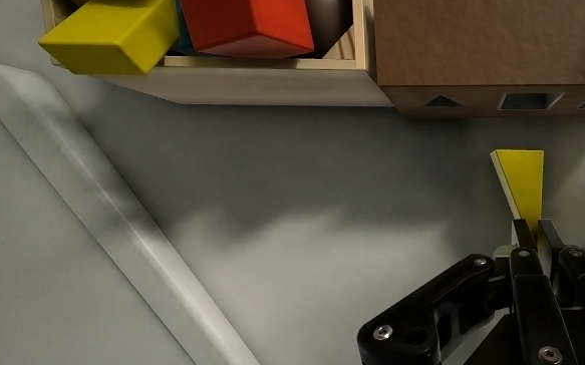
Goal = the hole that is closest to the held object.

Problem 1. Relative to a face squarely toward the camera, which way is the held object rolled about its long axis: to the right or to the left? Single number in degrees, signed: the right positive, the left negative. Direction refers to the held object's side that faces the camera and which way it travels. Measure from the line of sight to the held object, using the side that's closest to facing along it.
10
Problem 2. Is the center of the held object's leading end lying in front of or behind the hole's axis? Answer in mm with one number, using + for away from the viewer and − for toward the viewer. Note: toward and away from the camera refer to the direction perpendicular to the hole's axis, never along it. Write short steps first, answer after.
Leading end at (514, 151), hole at (528, 102)
Gap along the axis ≈ 24.9 mm
Pushed straight in, it lands at (514, 105)
Its miss has a component of 2.6 px away from the viewer
Scale that way ≈ 0.49 px/mm
Offset = 2.6 / 0.49 = 5.3 mm
Final answer: 5.3
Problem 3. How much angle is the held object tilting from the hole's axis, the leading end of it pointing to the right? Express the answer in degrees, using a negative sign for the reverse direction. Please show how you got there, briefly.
Leading end at (514, 151)
30 mm back along its center line: (513, 205)
If it were straight, that would be at (514, 205)
The difference has a component of 1.9 px to the left
At about 1.75 px/mm, that's 1.9 / 1.75 = 1.1 mm
Its tail end leans asin(1.1 / 30) = 2° that way, so its leading end points to the right
Final answer: 2
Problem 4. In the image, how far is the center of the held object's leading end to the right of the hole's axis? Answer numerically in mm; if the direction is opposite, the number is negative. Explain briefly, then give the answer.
Leading end at (514, 151), hole at (528, 102)
Gap along the axis ≈ 24.9 mm
Pushed straight in, it lands at (514, 105)
Its miss has a component of 13.2 px to the left
Scale that way ≈ 1.88 px/mm
Offset = 13.2 / 1.88 = 7.0 mm
Final answer: -7.0
